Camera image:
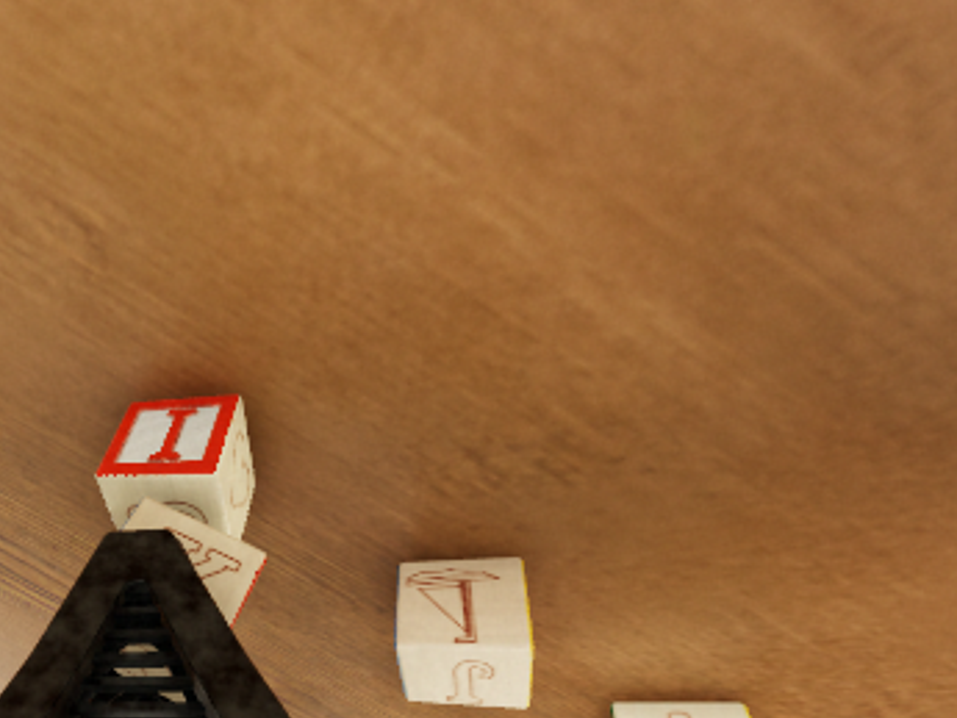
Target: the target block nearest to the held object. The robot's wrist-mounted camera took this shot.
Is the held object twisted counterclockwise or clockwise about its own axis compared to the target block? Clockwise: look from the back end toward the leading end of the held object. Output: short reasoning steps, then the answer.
Across its leading end, its midline runs from (140, 529) to (254, 584)
Matched to the target block, that would run from (143, 543) to (255, 570)
So it's rolled about 22° clockwise
=> Clockwise

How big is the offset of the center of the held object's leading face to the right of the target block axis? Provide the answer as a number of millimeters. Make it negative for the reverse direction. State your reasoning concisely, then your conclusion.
Leading end at (196, 556), target block at (166, 521)
Gap along the axis ≈ 6.8 mm
Pushed straight on, it lands at (202, 535)
Its miss has a component of 38.8 px right
Scale that way ≈ 4.1 px/mm
Offset = 38.8 / 4.1 = 9.5 mm
=> 9.5

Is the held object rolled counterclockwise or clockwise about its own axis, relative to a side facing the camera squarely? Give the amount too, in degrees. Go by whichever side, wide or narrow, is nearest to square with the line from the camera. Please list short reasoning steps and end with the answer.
Across its leading end, its midline runs from (140, 529) to (254, 584)
Square to the camera, that would run from (141, 524) to (251, 588)
So it's rolled about 8° counterclockwise
=> 8 deg counterclockwise

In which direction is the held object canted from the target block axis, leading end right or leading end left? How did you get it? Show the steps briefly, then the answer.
Leading end at (196, 556)
20 mm back along its center line: (156, 622)
If it were straight, that would be at (174, 624)
The difference has a component of 17.6 px left
At about 4.56 px/mm, that's 17.6 / 4.56 = 3.9 mm
Its back end leans asin(3.9 / 20) = 11° that way, so its leading end points right
=> Right

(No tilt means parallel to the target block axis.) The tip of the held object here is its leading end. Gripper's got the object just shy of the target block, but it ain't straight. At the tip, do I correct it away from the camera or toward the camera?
Away

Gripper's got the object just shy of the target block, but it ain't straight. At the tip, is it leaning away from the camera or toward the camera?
Toward
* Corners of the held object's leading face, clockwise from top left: (144, 491), (271, 551), (240, 611), (137, 559)
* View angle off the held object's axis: 59 deg
